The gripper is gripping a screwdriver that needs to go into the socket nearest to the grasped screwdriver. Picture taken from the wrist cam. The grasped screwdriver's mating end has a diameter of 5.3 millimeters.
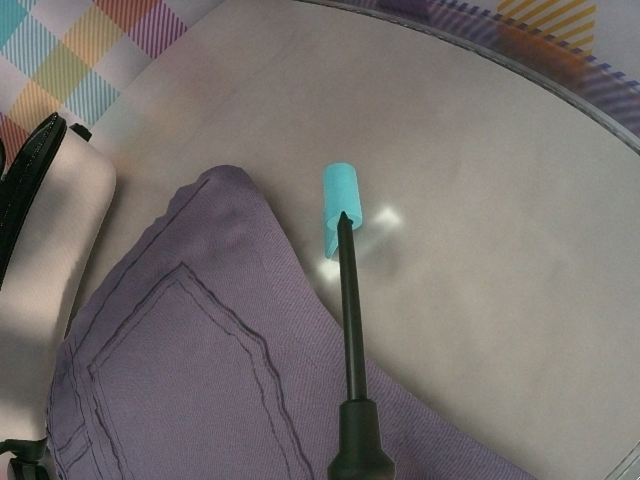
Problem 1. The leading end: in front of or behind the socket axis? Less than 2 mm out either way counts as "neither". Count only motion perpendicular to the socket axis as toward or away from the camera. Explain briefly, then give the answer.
Leading end at (343, 212), socket at (344, 223)
Gap along the axis ≈ 0.3 mm
Pushed straight in, it lands at (343, 211)
Its miss has a component of 11.6 px toward the viewer
Scale that way ≈ 1.36 px/mm
Offset = 11.6 / 1.36 = 8.5 mm
=> in front
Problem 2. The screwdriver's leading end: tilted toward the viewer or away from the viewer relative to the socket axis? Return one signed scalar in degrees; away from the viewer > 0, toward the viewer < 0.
+12
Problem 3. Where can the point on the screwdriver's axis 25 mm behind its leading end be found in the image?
(348, 270)
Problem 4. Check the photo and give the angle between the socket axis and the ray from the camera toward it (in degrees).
61°
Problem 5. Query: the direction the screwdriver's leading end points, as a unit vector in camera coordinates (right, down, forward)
[-0.02, -0.78, 0.63]
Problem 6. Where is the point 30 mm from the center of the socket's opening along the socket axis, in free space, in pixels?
(352, 298)
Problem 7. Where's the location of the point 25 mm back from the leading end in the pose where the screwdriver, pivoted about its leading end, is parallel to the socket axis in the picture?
(349, 277)
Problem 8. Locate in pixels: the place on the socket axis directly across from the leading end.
(344, 223)
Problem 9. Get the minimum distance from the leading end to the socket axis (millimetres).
8.5 mm
